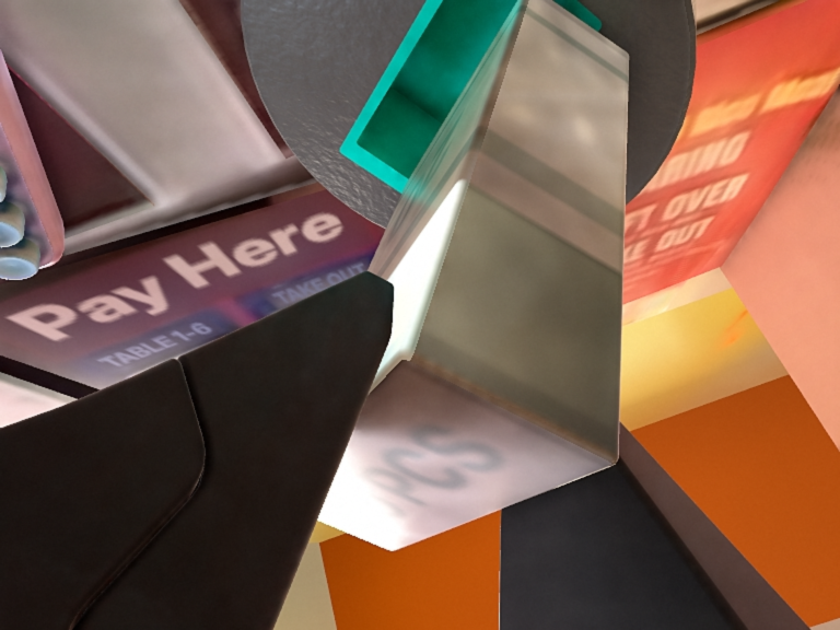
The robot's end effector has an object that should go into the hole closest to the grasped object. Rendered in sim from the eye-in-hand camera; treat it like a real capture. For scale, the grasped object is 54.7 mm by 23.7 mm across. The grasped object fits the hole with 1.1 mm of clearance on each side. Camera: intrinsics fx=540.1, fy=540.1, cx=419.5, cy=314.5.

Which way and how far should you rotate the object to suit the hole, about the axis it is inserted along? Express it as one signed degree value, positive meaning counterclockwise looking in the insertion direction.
-5°
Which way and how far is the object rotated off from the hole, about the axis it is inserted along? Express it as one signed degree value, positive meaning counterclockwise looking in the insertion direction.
+5°
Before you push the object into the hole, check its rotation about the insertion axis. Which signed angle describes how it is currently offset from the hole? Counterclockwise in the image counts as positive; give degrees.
+5°
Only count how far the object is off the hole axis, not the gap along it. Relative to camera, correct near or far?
Far
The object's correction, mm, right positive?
-14 mm
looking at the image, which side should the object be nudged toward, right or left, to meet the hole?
left
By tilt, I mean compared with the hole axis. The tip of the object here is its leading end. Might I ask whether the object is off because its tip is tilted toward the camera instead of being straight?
No
